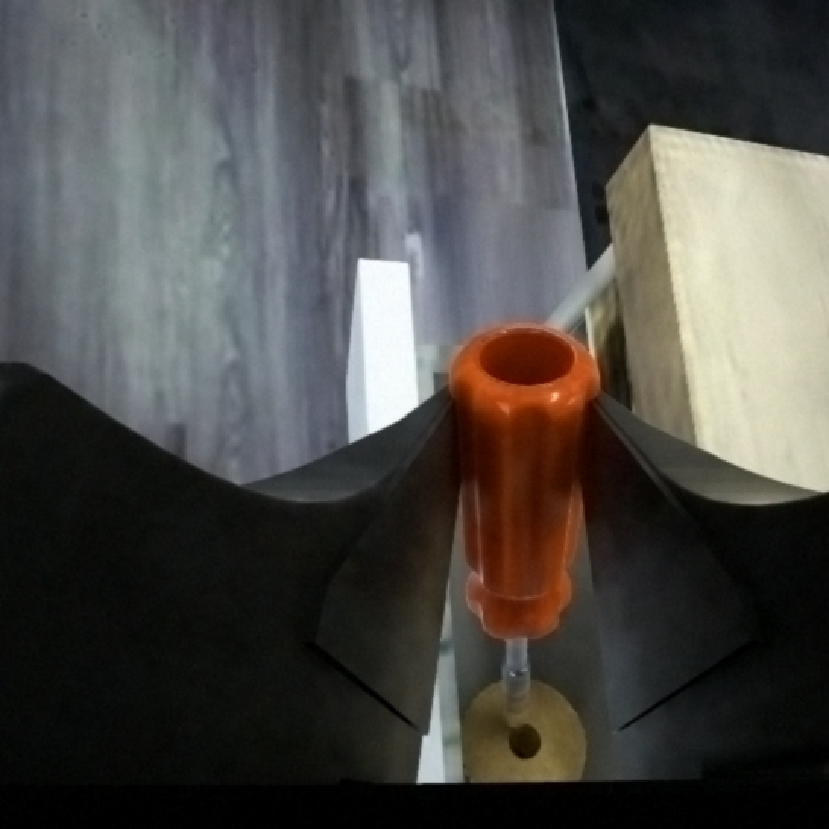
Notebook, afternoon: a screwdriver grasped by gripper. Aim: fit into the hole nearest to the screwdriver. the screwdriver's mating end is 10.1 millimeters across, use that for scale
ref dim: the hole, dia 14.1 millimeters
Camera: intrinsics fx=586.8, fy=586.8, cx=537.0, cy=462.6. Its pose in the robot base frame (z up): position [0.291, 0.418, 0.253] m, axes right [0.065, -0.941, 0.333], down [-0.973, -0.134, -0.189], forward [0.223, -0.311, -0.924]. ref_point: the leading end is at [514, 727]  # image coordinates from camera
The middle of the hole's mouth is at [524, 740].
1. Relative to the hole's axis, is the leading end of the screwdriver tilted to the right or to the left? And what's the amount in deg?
Right, 12°
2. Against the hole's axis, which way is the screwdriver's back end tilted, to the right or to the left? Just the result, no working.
Left
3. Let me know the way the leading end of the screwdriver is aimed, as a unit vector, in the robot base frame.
[-0.52, -0.28, -0.81]
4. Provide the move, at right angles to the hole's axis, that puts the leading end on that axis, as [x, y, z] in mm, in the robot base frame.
[-4.0, -4.2, 2.8]
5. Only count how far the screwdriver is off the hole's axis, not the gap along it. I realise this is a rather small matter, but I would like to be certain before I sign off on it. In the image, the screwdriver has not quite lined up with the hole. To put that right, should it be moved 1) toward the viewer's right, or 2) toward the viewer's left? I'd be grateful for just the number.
1
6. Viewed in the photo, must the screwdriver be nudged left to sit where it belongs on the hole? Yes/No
No
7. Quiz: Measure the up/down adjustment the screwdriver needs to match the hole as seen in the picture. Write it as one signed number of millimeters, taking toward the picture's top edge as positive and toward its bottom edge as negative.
-4 mm
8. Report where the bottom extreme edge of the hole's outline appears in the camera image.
[524, 758]
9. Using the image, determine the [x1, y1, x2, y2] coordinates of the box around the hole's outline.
[508, 723, 540, 758]
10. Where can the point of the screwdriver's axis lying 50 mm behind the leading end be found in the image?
[515, 675]
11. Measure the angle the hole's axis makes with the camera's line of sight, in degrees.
23°
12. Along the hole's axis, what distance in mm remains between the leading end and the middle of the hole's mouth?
2 mm
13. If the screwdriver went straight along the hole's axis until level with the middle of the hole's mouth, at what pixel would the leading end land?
[513, 729]
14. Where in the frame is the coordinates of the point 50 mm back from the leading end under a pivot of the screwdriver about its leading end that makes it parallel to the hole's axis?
[544, 677]
